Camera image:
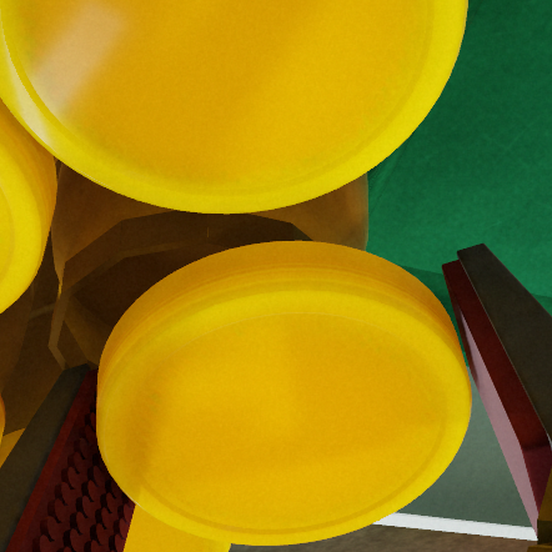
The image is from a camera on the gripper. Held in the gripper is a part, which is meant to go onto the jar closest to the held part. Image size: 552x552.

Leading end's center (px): (281, 388)
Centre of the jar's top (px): (205, 348)
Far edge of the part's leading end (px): (280, 501)
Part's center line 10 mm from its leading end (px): (287, 433)
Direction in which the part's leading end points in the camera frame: [-0.10, -0.64, 0.76]
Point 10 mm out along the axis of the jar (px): (205, 396)
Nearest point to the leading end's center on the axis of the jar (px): (205, 394)
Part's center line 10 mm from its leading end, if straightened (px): (284, 440)
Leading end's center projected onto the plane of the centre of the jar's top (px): (279, 342)
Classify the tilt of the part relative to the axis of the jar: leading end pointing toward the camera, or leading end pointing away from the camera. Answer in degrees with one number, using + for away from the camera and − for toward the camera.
+9
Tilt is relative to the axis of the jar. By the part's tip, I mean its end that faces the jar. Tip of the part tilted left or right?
Left
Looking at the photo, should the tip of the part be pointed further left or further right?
It should be pointed further right.
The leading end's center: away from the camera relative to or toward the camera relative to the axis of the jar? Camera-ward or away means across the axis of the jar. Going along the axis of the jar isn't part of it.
Toward
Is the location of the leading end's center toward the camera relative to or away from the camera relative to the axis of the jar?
Toward
